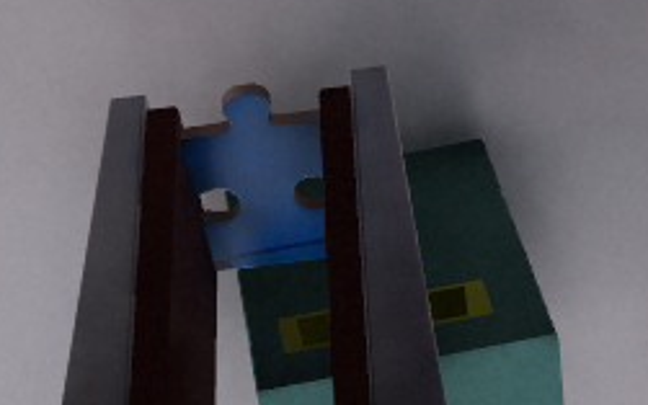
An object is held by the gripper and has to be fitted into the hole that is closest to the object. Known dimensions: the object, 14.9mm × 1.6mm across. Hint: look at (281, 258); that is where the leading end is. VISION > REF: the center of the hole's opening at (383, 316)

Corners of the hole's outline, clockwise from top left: (296, 318), (464, 285), (473, 313), (302, 347)
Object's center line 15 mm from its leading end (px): (259, 161)
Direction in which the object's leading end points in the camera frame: [0.19, 0.64, 0.75]
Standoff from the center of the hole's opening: 8.0 mm
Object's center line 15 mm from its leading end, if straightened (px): (257, 141)

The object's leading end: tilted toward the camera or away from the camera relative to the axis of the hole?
Away

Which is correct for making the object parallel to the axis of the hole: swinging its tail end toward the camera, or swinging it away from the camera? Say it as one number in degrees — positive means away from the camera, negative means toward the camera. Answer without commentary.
11

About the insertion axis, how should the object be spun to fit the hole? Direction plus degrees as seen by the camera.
CCW 6°

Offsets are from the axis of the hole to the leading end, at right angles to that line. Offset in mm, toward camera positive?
-2.6 mm

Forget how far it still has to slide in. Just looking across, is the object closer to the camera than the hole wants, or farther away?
farther away

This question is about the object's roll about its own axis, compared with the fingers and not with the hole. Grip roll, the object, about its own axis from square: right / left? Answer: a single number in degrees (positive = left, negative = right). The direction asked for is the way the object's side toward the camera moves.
-2
